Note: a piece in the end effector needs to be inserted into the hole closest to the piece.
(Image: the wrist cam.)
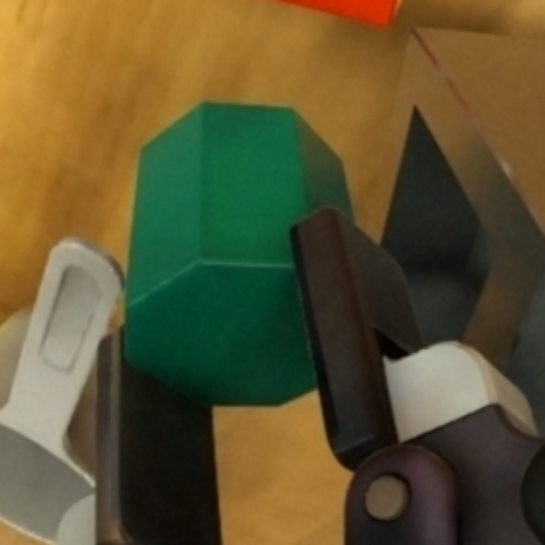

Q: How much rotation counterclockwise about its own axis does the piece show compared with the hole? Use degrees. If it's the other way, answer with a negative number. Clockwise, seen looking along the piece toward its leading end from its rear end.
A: -5

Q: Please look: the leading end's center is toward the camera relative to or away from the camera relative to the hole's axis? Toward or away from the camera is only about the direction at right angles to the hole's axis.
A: Away

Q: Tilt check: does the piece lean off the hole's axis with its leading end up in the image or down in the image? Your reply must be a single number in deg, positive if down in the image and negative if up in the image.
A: 3

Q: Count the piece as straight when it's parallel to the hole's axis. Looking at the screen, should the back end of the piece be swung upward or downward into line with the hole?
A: downward

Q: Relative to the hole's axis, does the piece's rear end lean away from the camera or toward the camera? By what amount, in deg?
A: Away, 1°

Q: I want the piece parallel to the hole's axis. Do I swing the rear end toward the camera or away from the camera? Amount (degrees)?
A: Toward, 1°

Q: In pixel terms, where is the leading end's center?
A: (347, 260)

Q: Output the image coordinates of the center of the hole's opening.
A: (422, 263)

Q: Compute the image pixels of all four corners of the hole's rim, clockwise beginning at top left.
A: (414, 102), (497, 252), (425, 427), (373, 270)

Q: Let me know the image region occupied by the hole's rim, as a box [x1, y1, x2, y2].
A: [373, 102, 497, 427]

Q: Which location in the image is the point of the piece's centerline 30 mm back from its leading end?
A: (174, 252)

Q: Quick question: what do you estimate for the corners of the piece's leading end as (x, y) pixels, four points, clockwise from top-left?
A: (343, 151), (378, 311), (351, 380), (325, 223)

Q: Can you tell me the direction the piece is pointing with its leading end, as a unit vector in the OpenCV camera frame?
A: [0.98, 0.05, 0.17]

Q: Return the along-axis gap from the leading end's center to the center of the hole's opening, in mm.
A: 13.1 mm

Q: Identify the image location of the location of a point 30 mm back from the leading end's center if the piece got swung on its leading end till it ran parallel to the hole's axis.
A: (174, 262)

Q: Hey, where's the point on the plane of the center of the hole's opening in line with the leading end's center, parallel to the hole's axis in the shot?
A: (417, 259)
